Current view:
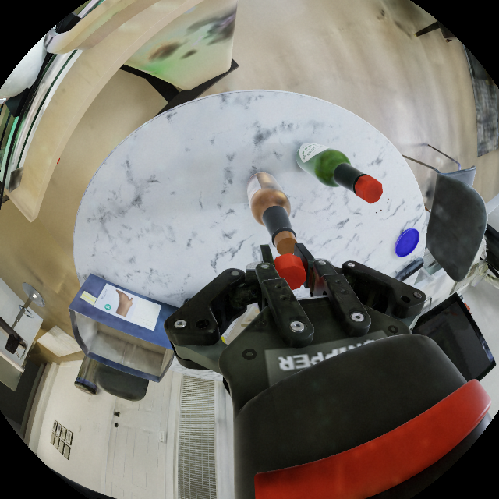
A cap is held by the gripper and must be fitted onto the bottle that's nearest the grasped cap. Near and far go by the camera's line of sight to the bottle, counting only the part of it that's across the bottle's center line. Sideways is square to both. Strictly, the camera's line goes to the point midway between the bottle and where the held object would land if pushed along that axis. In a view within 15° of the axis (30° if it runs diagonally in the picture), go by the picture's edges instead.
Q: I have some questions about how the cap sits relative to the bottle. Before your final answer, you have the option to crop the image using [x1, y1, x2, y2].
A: [220, 210, 320, 310]
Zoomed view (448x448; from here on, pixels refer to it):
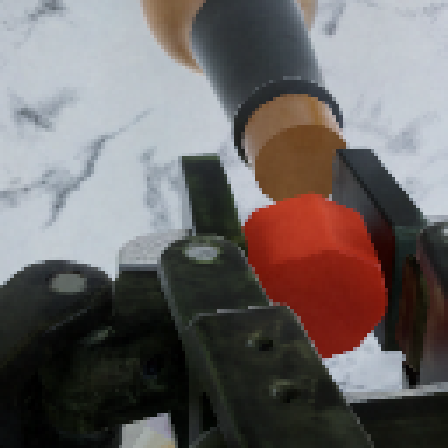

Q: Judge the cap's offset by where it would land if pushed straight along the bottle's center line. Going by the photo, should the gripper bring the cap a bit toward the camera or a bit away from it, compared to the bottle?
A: A bit away from the camera, 9.5 mm.

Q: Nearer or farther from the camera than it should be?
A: nearer

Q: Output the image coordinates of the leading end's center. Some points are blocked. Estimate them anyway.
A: (298, 256)

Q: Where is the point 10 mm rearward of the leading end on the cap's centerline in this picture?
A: (311, 292)

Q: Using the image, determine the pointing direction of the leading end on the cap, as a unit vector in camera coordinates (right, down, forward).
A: [-0.06, -0.50, 0.86]

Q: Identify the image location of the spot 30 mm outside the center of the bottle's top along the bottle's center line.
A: (339, 261)

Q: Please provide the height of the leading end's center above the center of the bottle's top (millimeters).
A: 35.8

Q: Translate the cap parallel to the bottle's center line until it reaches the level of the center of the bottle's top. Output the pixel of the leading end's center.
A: (260, 140)

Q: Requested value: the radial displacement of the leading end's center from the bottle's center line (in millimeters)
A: 11.5
